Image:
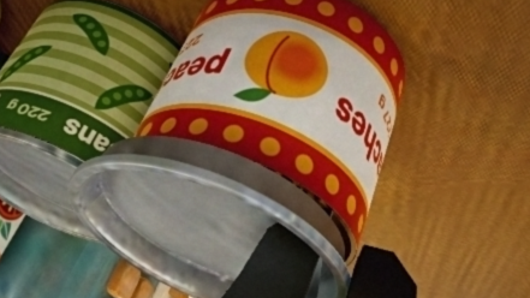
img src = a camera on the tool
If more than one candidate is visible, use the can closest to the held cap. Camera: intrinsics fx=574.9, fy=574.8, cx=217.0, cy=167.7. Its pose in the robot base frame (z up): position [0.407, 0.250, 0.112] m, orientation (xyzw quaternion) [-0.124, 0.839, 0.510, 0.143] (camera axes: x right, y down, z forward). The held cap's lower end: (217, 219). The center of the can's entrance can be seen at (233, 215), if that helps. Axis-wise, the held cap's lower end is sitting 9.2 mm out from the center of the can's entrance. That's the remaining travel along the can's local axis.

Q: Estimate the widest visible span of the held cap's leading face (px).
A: 265
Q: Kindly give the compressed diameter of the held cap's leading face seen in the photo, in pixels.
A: 113
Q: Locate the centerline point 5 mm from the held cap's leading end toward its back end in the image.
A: (209, 237)
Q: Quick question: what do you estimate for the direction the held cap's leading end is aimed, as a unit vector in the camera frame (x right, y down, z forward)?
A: [0.36, -0.79, 0.49]
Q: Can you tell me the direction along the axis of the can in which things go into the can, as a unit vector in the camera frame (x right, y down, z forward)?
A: [0.37, -0.82, 0.44]
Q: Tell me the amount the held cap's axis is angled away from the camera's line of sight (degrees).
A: 65
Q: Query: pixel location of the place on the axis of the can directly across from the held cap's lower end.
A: (221, 246)
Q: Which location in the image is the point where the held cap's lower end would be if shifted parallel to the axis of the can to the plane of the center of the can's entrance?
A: (231, 185)
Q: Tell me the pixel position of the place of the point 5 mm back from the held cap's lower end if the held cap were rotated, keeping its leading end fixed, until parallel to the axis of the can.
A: (209, 237)
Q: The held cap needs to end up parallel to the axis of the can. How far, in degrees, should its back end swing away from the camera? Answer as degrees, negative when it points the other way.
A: 3
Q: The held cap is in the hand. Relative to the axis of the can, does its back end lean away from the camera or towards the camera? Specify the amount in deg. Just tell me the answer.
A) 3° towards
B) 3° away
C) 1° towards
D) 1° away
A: A
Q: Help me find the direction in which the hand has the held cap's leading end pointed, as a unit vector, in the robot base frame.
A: [0.00, 0.06, -1.00]
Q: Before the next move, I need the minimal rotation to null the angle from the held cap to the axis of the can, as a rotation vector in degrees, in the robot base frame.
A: [-3, 0, 0]
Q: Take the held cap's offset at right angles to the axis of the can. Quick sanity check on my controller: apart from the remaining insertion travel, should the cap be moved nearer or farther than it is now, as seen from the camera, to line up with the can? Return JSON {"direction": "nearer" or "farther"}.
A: {"direction": "farther"}
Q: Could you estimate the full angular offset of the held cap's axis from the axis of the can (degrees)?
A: 3
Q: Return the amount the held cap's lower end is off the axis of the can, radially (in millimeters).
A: 16.8
